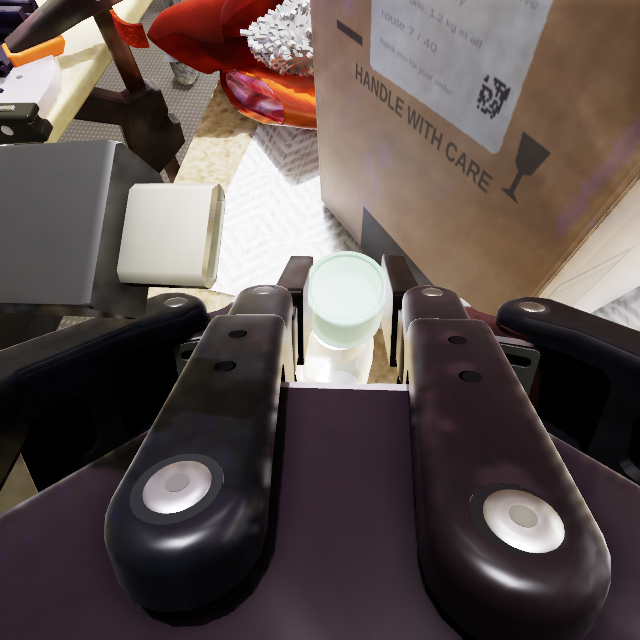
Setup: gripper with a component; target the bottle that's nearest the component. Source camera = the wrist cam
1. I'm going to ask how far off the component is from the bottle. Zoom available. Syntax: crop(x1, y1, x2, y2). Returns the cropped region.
crop(270, 250, 400, 380)
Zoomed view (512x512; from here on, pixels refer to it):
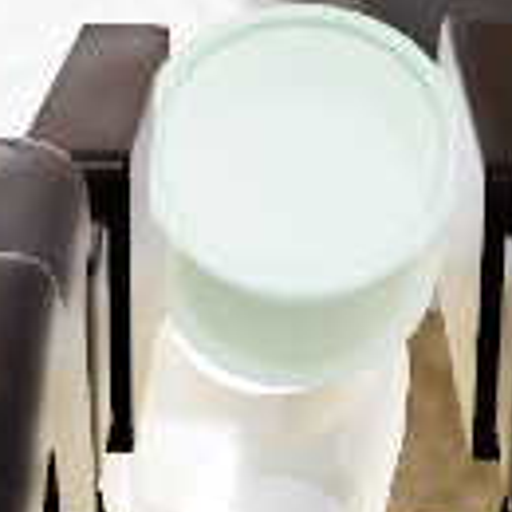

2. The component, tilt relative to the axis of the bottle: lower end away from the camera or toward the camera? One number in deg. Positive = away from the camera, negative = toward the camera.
4

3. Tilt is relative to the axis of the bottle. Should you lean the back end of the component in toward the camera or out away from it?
away
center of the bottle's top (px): [270, 298]
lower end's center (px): [294, 256]
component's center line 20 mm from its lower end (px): [299, 145]
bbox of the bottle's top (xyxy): [166, 207, 376, 396]
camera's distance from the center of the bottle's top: 13.5 cm
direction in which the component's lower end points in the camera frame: [0.04, 0.40, 0.92]
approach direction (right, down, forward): [0.04, 0.45, 0.89]
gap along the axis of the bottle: 0.0080 m
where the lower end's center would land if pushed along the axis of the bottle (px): [292, 297]
